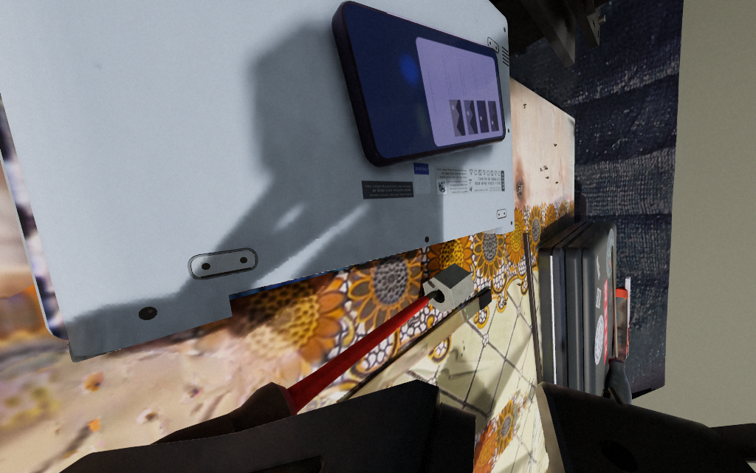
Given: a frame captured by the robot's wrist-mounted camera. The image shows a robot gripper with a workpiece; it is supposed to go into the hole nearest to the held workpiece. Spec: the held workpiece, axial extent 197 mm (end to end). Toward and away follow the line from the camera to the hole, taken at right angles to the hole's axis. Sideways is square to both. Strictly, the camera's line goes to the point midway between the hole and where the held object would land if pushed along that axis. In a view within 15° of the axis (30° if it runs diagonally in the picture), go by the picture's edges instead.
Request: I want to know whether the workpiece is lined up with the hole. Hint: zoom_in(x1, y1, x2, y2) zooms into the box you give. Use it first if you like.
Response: zoom_in(380, 230, 480, 330)
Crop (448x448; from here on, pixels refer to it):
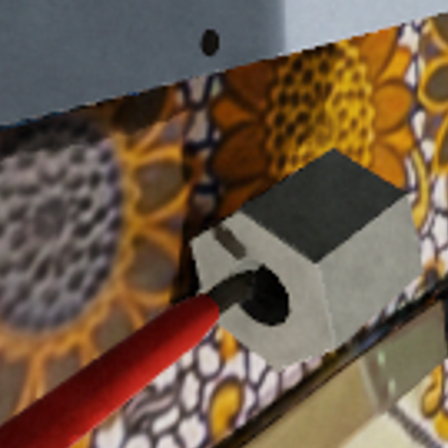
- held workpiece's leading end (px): (254, 273)
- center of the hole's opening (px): (258, 292)
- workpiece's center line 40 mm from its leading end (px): (95, 384)
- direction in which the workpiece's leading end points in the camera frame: [0.69, -0.19, 0.69]
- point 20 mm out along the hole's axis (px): (176, 354)
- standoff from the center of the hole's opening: 0.3 mm
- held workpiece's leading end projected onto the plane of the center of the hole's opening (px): (255, 272)
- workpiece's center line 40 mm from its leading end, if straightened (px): (73, 405)
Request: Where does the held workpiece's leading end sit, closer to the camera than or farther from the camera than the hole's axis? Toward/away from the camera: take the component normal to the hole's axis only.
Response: closer
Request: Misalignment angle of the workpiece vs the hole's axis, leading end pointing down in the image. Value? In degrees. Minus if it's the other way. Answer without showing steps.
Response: 1
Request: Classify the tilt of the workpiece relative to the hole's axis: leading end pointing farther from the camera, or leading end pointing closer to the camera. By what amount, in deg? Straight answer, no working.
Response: farther, 10°
